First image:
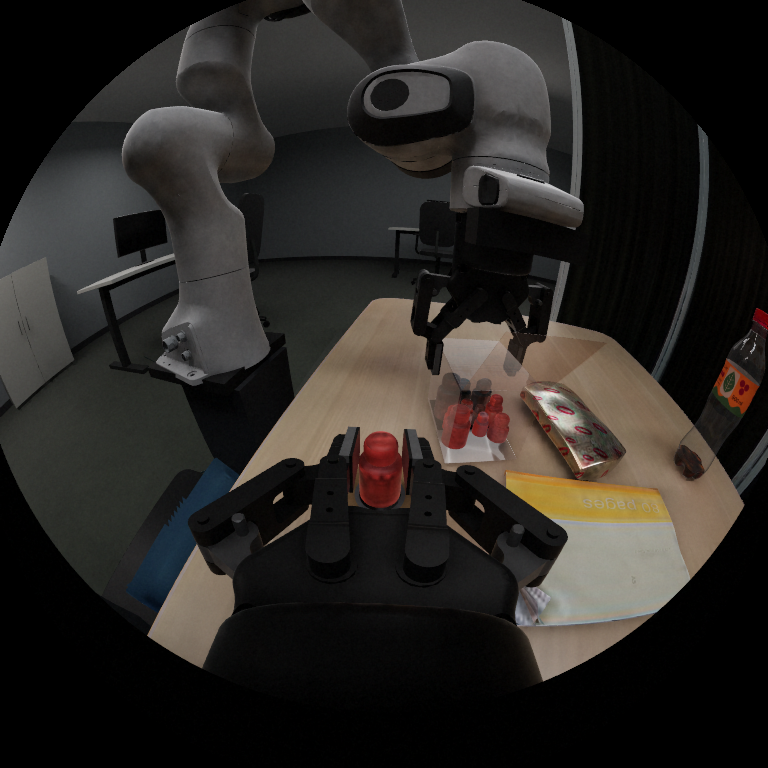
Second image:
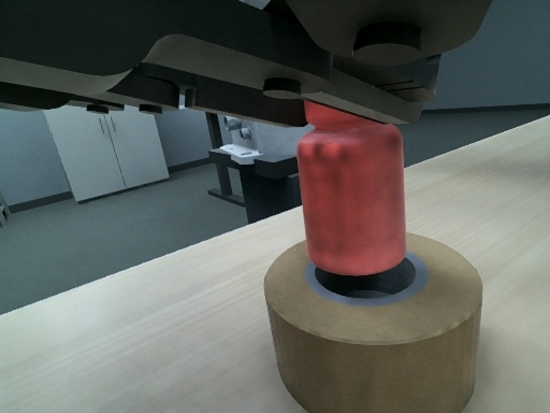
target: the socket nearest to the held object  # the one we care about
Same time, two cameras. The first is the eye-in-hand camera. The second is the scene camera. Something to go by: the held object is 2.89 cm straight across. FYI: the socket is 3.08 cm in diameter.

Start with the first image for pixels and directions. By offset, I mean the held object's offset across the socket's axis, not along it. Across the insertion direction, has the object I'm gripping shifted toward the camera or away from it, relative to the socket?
It has shifted toward the camera.
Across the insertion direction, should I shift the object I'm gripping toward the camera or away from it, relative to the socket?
I should shift it away from the camera.
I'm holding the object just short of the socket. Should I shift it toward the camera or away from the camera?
I should shift it away from the camera.
